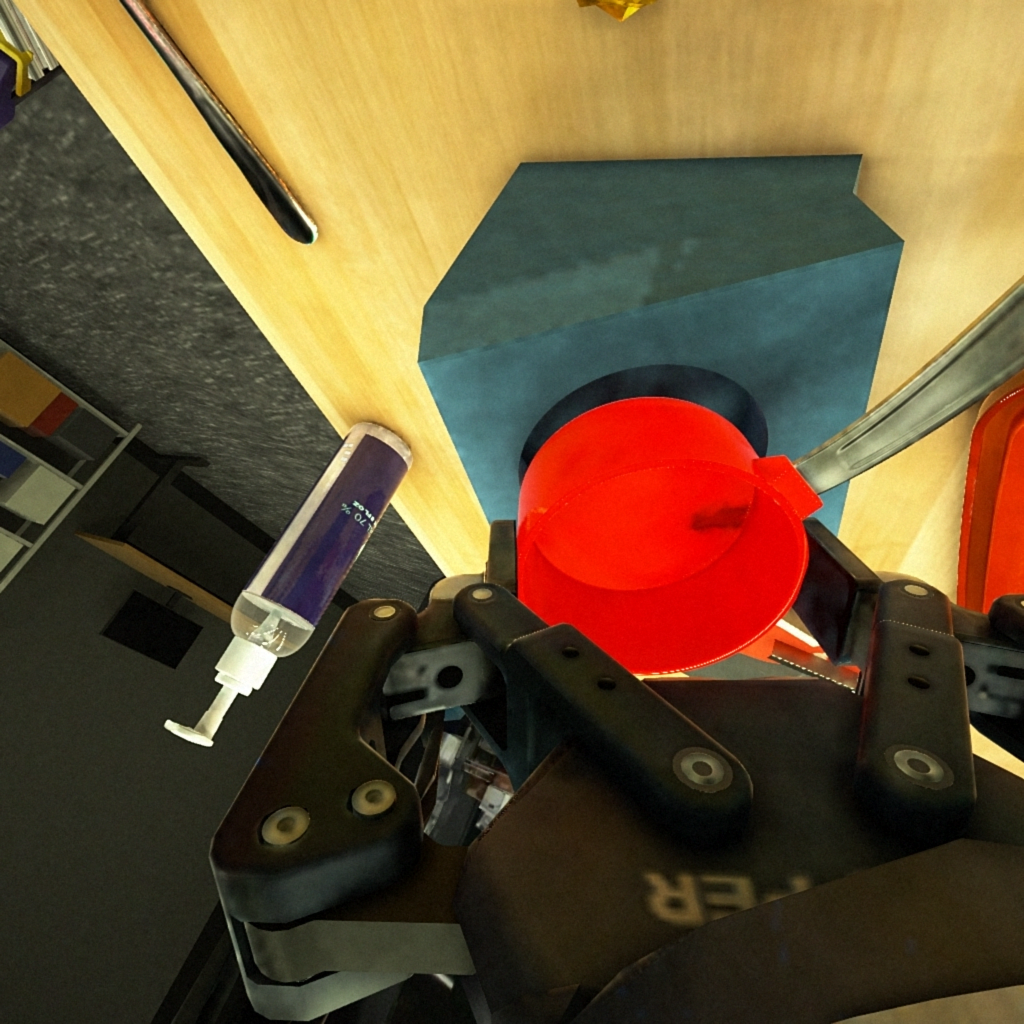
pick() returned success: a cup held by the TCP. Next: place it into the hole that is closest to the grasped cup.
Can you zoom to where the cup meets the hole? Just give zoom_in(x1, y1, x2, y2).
zoom_in(310, 190, 840, 720)
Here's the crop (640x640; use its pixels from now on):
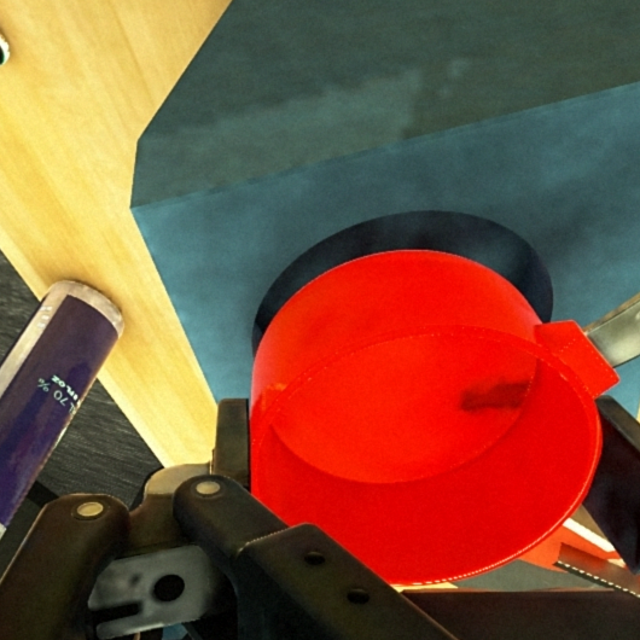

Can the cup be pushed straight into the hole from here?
Not yet. Tilt the cup's tail end 12.1° away from the camera, pivoting on its leading end. Move the cup 3.6 mm right and 4.1 mm toward the camera. Then slide it straight in.
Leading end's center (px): [394, 377]
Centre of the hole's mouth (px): [399, 336]
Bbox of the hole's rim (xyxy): [251, 210, 553, 430]
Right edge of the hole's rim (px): [553, 297]
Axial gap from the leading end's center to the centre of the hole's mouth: 9.2 mm
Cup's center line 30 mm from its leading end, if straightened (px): [418, 476]
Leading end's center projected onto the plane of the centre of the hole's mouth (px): [388, 351]
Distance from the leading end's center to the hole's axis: 5.5 mm
